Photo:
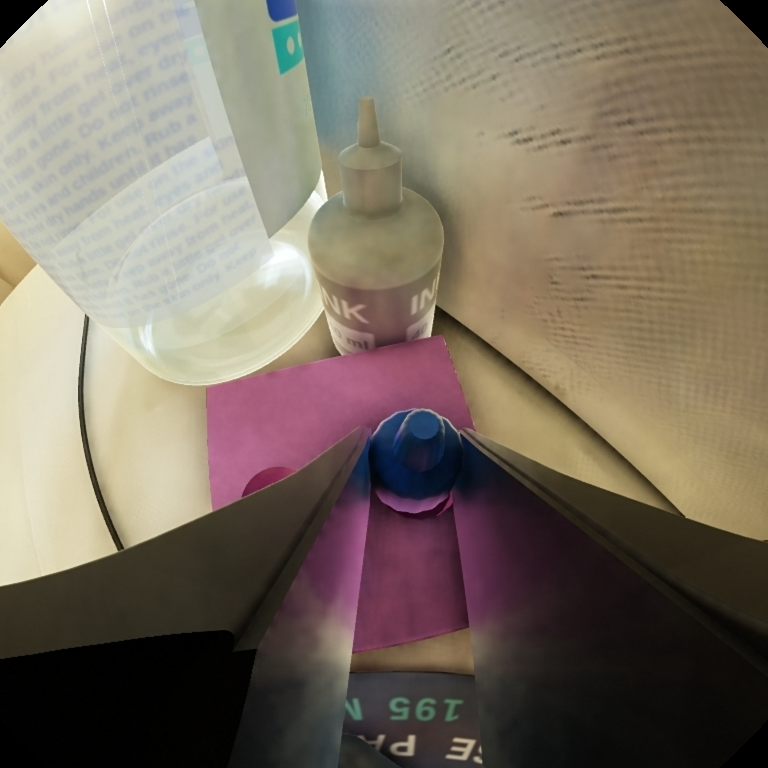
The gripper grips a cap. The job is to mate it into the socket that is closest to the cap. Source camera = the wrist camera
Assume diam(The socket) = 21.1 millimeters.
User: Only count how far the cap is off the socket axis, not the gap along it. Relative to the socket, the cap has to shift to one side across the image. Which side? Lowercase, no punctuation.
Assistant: right
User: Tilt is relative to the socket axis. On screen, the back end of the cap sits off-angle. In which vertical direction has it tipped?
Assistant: Up
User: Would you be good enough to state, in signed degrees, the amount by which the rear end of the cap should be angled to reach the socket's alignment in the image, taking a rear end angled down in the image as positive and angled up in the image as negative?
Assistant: +2.1°
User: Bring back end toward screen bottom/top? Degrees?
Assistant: Toward screen bottom, 2.1°
